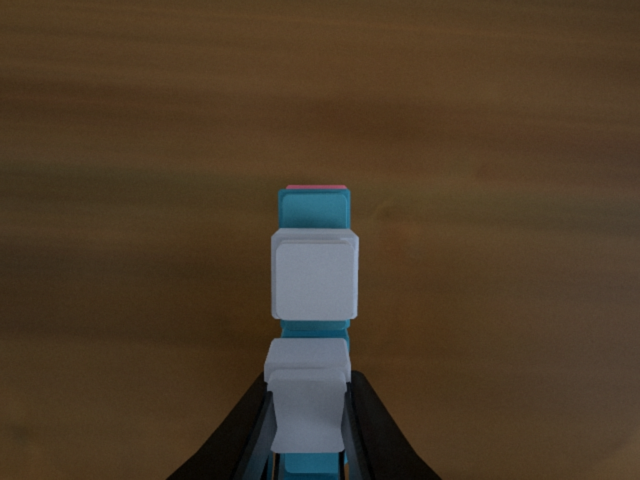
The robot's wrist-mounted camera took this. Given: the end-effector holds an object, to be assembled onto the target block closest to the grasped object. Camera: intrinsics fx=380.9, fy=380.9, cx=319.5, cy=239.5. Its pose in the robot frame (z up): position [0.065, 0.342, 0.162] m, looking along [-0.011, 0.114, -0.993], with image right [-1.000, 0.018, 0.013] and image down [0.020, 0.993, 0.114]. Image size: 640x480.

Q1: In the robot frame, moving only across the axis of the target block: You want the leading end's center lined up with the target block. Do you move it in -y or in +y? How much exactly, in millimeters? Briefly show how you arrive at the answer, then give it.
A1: Move right ≈ 1.6 mm, along [-1.00, 0.03, 0.00]
Move away from the camera ≈ 12.3 mm, along [0.03, 1.00, 0.00]
y: 1.6 × 0.03 + 12.3 × 1.0 = 12.3 mm
Answer: +y, 12.3 mm
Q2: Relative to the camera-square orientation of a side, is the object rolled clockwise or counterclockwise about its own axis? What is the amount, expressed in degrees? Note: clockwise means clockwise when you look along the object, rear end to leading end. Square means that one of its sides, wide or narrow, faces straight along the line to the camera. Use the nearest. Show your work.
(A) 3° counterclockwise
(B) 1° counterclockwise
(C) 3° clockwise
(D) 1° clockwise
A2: Across its leading end, its midline runs from (272, 373) to (346, 372)
Square to the camera, that would run from (272, 371) to (345, 374)
So it's rolled about 3° counterclockwise
Answer: A
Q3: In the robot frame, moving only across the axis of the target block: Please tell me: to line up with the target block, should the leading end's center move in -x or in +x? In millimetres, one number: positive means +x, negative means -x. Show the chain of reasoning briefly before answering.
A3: Move right ≈ 1.6 mm, along [-1.00, 0.03, 0.00]
Move away from the camera ≈ 12.3 mm, along [0.03, 1.00, 0.00]
x: 1.6 × -1.0 + 12.3 × 0.03 = -1.2 mm
Answer: -1.2
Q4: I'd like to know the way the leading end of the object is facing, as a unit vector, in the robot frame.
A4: [-0.01, 0.00, -1.00]
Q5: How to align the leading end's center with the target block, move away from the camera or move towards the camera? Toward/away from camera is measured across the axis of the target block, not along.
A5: away
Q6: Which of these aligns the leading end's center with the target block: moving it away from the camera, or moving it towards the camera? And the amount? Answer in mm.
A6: away, 12.3 mm
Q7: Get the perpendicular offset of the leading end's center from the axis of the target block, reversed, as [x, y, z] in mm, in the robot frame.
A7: [-1.2, 12.4, 0.0]
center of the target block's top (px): (314, 412)
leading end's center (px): (309, 373)
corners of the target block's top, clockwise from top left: (282, 347), (346, 347), (344, 473), (283, 474)
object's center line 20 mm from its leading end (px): (307, 415)
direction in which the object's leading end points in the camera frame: [0.00, -0.12, 0.99]
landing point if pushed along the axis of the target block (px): (309, 370)
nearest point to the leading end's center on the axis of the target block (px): (314, 415)
